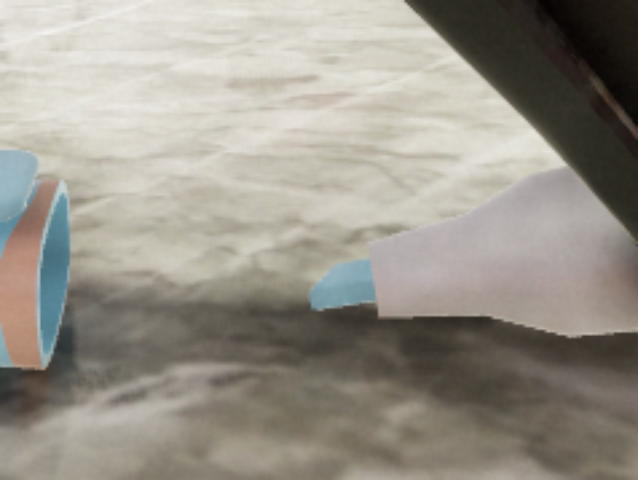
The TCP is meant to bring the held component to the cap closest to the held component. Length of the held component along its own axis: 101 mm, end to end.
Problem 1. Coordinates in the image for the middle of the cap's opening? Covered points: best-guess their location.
[55, 270]
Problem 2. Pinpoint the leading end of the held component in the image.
[310, 294]
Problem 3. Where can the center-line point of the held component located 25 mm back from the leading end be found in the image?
[600, 248]
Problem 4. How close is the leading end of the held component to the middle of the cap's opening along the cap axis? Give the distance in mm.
26 mm
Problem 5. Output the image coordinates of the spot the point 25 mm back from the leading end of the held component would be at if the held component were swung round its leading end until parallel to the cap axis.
[584, 302]
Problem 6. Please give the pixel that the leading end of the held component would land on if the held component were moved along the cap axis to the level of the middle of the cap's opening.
[57, 286]
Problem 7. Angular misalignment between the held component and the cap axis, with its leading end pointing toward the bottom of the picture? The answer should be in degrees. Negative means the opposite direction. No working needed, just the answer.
11
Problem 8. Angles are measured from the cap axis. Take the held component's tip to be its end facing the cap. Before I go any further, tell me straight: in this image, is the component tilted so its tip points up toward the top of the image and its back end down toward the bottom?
No
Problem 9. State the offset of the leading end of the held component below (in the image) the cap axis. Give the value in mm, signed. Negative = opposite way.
2
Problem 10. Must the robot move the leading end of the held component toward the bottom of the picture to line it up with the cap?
No
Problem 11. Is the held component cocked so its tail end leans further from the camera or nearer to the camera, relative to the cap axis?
Nearer
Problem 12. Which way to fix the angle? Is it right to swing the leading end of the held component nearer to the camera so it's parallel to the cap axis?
Yes
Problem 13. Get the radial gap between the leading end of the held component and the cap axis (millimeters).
2 mm
